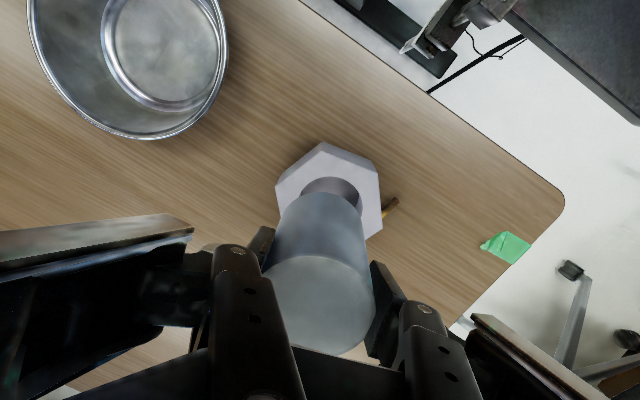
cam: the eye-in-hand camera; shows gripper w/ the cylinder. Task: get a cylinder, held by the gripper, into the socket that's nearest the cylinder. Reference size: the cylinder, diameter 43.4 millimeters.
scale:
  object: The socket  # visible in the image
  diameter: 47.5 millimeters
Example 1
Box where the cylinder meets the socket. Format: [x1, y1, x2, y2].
[170, 110, 460, 400]
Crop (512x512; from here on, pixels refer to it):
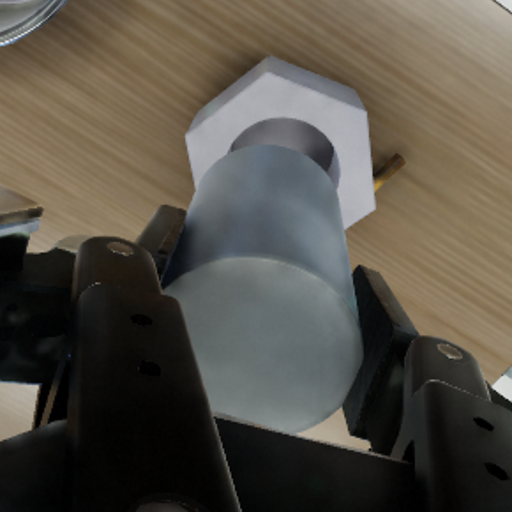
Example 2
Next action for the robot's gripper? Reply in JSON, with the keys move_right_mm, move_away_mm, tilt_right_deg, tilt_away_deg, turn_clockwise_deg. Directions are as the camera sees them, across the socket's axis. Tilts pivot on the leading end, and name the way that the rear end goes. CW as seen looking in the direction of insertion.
{"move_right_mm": 4.8, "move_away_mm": 11.7, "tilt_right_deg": 1, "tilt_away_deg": -1, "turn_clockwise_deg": 0}
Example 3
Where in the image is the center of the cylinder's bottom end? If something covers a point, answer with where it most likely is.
(266, 213)
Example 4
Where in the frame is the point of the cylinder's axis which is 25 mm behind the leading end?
(261, 257)
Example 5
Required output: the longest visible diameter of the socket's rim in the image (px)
116
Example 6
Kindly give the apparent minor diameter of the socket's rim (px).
108
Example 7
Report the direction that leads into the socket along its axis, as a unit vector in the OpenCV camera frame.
[0.03, -0.33, 0.94]
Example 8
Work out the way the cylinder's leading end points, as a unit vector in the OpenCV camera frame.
[0.05, -0.35, 0.93]
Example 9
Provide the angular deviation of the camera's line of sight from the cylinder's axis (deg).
26
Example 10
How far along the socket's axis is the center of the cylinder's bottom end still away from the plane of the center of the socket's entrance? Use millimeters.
64.8 mm
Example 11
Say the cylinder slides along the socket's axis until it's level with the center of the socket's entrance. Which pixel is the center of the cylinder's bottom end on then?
(271, 145)
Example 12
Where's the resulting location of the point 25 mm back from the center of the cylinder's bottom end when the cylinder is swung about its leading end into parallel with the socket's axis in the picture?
(263, 255)
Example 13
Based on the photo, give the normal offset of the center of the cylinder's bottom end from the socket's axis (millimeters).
12.7
